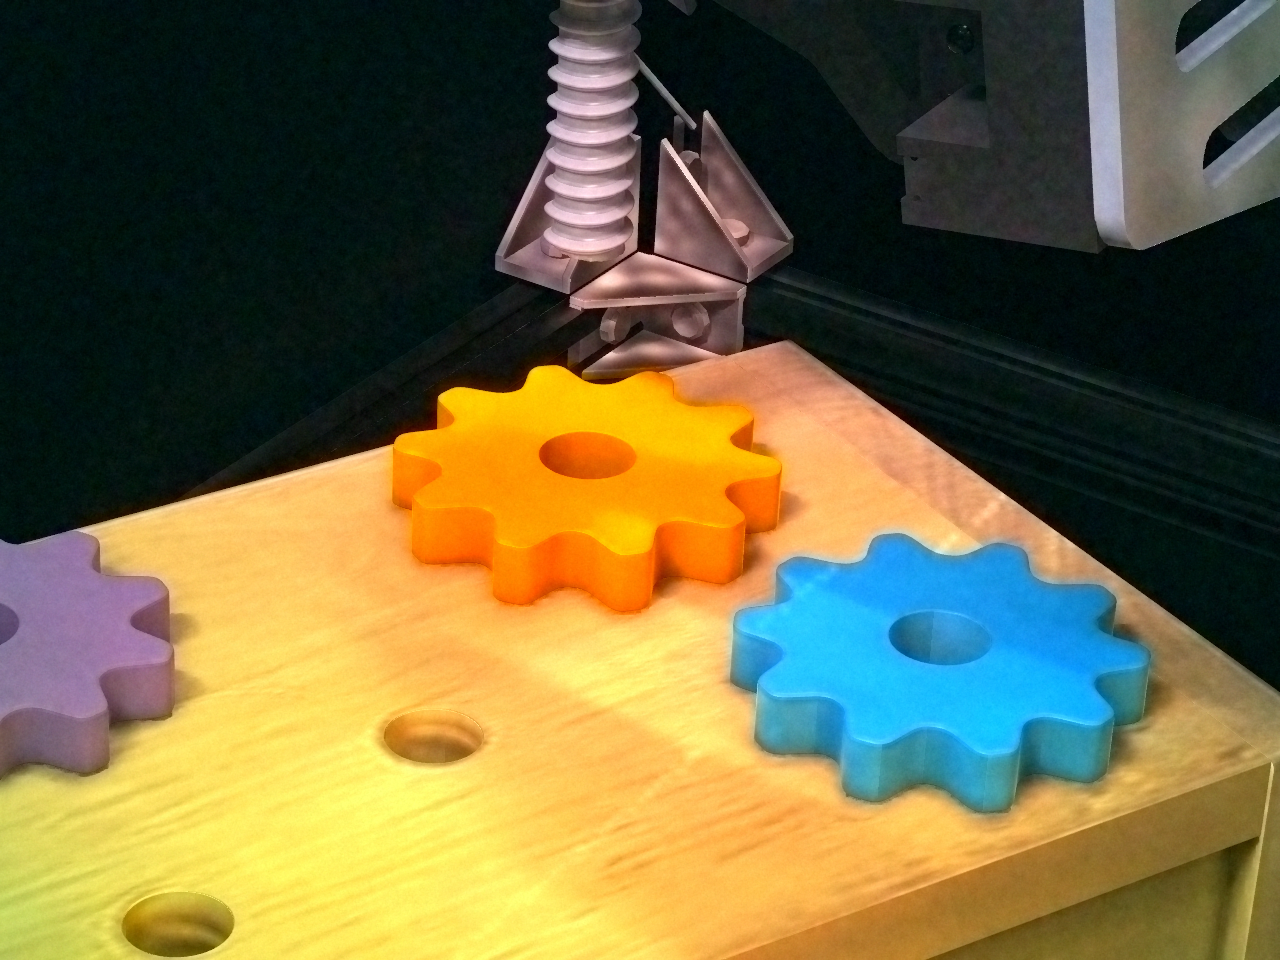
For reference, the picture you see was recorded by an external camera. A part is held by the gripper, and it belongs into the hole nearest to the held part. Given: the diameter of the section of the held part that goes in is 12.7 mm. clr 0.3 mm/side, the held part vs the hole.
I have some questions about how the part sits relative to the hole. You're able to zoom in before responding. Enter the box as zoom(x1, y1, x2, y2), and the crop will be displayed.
zoom(300, 0, 920, 620)
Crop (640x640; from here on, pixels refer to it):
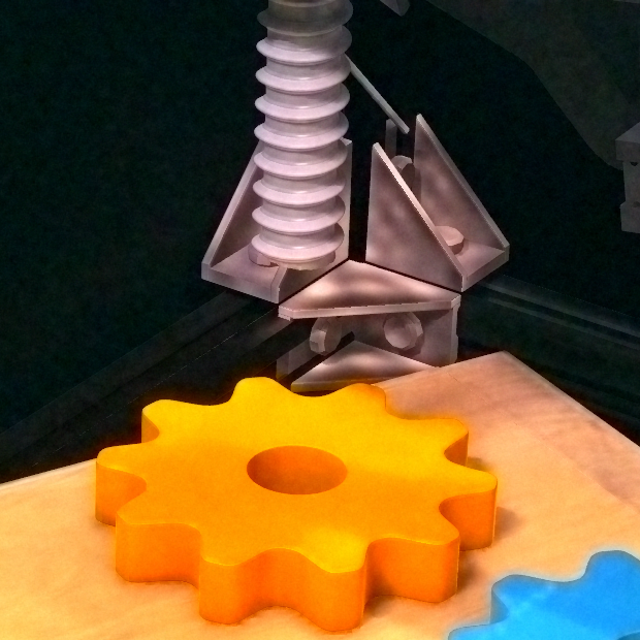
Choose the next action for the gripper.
Shift the part 1.5 mm right and 3.4 mm closer to the camera. Then slide it straight in.
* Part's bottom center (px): [293, 254]
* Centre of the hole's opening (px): [296, 469]
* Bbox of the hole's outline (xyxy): [247, 445, 347, 494]
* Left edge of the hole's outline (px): [246, 467]
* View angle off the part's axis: 63°
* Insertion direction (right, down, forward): [-0.04, 0.87, 0.50]
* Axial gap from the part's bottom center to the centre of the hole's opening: 30.5 mm
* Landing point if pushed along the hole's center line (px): [285, 456]
